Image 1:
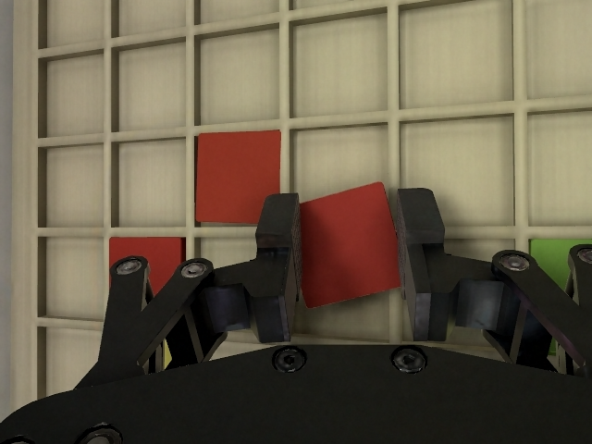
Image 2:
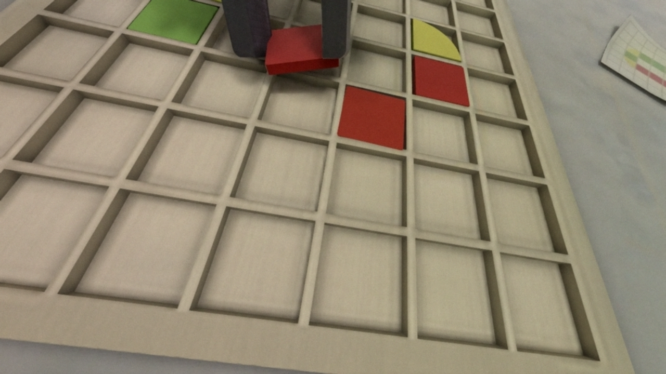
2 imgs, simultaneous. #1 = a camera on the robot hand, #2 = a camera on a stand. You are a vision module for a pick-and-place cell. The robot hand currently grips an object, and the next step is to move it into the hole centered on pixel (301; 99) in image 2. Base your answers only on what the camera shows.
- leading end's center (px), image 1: (343, 244)
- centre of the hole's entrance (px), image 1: (337, 176)
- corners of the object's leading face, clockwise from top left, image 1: (280, 208), (381, 180), (408, 281), (307, 305)
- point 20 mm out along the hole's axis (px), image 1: (315, 166)
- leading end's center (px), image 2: (302, 52)
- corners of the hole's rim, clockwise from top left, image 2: (275, 67), (339, 82), (330, 134), (256, 119)
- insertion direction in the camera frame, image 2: [-0.14, 0.36, 0.92]
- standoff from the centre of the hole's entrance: 0.0057 m
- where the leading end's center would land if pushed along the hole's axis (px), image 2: (302, 66)
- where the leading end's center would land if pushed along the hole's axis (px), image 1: (348, 243)
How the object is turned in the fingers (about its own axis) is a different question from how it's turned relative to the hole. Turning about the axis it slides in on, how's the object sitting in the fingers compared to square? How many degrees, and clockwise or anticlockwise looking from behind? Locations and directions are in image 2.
13 degrees anticlockwise
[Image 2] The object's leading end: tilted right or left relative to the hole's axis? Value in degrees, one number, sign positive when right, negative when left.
10
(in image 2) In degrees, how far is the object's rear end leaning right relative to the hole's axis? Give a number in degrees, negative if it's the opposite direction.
-10
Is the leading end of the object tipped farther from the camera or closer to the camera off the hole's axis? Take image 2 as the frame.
closer
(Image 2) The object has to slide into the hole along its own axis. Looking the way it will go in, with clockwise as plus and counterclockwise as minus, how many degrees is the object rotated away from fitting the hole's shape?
-14°
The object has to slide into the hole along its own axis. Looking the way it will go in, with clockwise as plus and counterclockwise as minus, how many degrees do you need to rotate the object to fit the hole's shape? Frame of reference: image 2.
+14°
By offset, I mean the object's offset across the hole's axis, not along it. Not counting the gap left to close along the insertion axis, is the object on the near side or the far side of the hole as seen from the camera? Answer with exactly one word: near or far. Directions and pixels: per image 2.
far
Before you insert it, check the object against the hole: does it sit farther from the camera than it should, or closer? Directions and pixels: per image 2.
Farther
